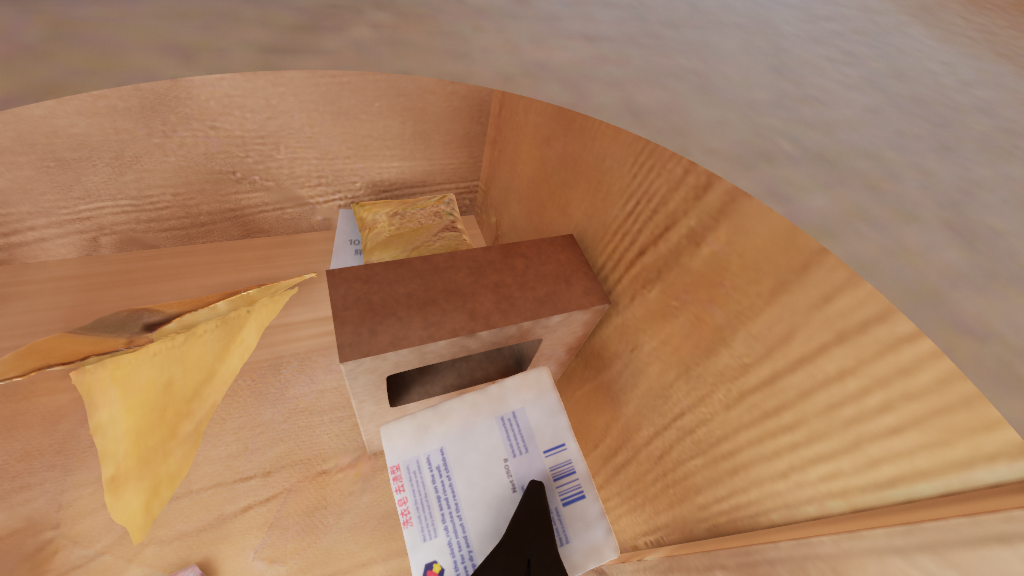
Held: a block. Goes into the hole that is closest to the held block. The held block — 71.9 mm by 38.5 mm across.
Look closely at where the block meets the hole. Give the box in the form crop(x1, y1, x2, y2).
crop(290, 260, 600, 570)
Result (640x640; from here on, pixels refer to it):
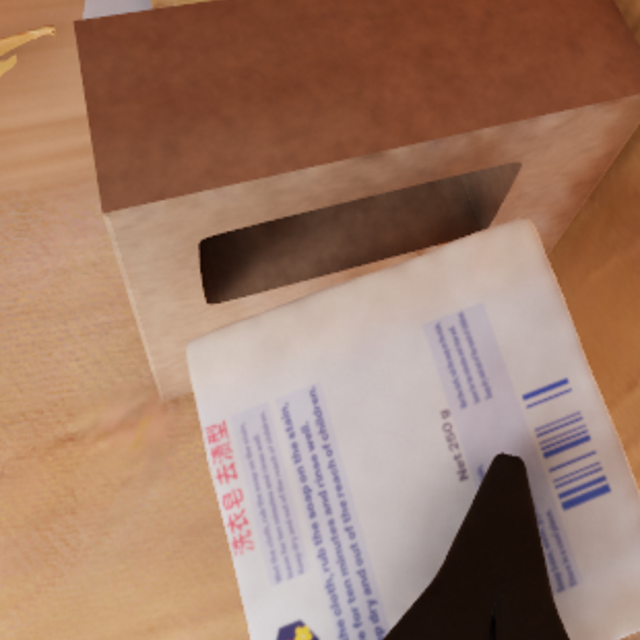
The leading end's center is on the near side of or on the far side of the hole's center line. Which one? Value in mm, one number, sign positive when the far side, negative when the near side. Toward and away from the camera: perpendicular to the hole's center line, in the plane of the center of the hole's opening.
-11.9
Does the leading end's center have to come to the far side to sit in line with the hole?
yes
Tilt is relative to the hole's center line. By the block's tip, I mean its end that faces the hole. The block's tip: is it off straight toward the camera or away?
Toward, by 8°.
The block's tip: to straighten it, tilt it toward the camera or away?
Away, by 8°.
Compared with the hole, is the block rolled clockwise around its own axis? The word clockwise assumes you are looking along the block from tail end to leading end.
no
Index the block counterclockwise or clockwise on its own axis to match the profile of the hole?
clockwise
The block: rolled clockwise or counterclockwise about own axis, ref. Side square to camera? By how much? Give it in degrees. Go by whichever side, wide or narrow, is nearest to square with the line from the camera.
counterclockwise, 4 deg
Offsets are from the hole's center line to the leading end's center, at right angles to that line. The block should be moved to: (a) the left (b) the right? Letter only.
b
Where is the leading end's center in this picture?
(367, 285)
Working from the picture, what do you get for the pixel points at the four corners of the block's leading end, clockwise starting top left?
(180, 337), (523, 208), (516, 242), (231, 351)
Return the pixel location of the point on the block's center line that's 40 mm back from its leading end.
(431, 481)
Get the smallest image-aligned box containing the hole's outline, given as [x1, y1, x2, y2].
[196, 158, 526, 307]
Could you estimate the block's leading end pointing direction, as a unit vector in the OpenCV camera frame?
[-0.35, -0.86, 0.37]
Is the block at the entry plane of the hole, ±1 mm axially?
no
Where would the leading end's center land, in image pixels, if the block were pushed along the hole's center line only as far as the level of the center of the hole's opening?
(347, 219)
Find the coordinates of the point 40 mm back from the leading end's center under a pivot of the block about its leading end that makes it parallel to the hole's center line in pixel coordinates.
(428, 481)
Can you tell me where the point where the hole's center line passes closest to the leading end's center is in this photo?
(382, 297)
